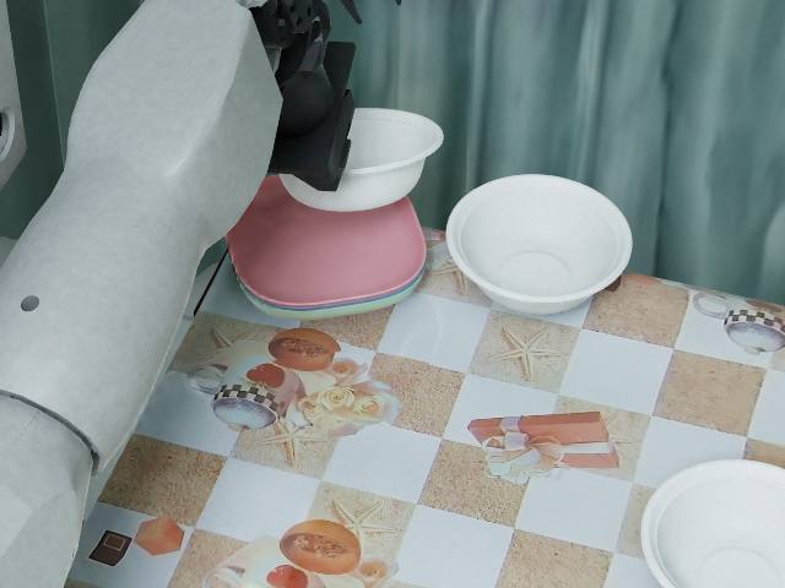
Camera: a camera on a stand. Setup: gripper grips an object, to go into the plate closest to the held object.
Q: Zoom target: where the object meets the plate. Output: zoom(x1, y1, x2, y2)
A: zoom(170, 0, 590, 420)
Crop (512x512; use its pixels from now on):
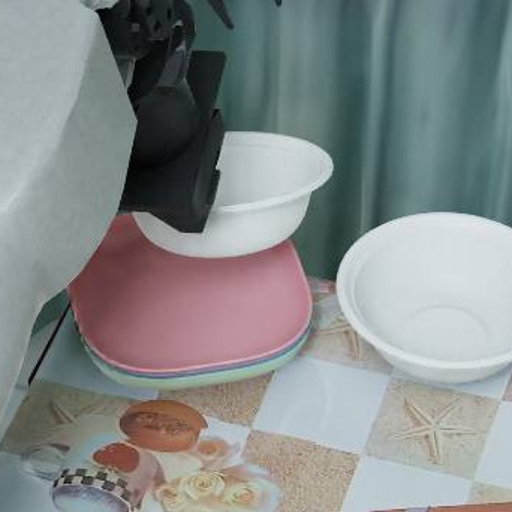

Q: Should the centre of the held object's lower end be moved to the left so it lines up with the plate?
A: Yes

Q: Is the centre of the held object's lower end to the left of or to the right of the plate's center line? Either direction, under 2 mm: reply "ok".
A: Right

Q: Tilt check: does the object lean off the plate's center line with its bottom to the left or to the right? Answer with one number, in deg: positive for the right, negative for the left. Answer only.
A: 4

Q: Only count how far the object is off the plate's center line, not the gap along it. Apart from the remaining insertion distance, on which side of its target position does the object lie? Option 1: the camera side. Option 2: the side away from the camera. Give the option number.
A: 2

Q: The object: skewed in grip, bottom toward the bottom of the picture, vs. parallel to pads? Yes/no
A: Yes

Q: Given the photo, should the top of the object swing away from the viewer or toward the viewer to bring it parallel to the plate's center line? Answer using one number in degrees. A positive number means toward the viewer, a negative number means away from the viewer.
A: 21
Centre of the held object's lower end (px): [221, 236]
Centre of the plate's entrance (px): [187, 283]
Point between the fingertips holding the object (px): [190, 223]
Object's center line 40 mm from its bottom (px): [217, 173]
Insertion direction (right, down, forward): [-0.02, 0.71, 0.70]
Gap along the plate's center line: 28.8 mm
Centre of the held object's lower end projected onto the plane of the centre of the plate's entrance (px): [221, 271]
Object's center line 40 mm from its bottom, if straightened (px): [222, 186]
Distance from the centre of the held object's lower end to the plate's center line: 23.5 mm
